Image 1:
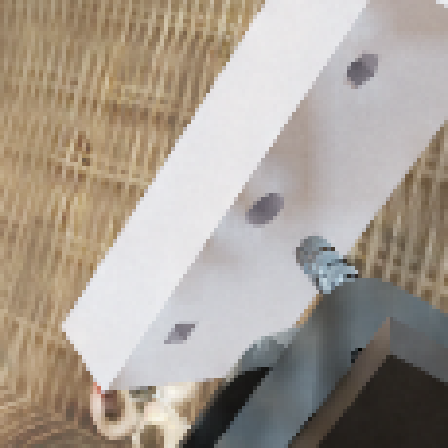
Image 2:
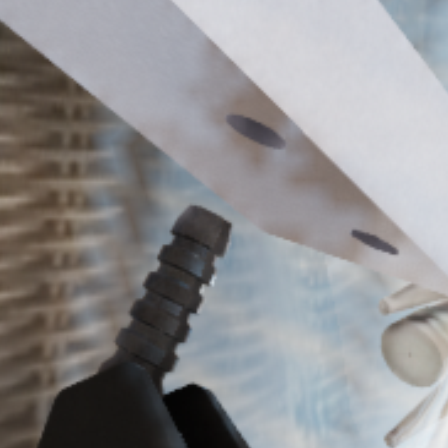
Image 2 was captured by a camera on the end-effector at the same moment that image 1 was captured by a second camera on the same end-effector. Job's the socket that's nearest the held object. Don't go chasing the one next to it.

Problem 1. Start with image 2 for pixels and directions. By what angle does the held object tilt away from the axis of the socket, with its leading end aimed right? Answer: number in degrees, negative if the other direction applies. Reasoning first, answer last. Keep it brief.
Leading end at (211, 214)
20 mm back along its center line: (154, 334)
If it were straight, that would be at (148, 331)
The difference has a component of 6.6 px right
At about 6.98 px/mm, that's 6.6 / 6.98 = 0.9 mm
Its rear end leans asin(0.9 / 20) = 3° that way, so its leading end points left
Answer: -3
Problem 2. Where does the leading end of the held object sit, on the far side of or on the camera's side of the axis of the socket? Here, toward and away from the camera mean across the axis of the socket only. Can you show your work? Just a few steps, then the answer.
Image 2: leading end at (211, 214), socket at (255, 131)
Image 1: leading end at (307, 245), socket at (265, 209)
Let g be the gap along the axis, d the offset away from image 2's camera, and s the offset to the right in image 2
s ≈ 0.0 mm
In image 2 it looks 14.2 mm out along the axis: 0.96 g + 0.29 d = 14.2
In image 1 it looks 2.0 mm across the axis (right is positive): 0.96 d + 0.26 s = 2.0
Solving: g = 14.2 mm, d = 2.1 mm
Answer: Far side
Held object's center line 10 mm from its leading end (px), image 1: (331, 275)
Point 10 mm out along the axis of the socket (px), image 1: (289, 238)
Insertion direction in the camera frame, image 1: [-0.62, -0.66, 0.42]
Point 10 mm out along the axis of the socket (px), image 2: (225, 187)
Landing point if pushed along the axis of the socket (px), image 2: (253, 135)
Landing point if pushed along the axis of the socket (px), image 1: (273, 205)
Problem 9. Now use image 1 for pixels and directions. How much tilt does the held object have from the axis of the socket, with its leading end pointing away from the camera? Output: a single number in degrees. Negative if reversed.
3
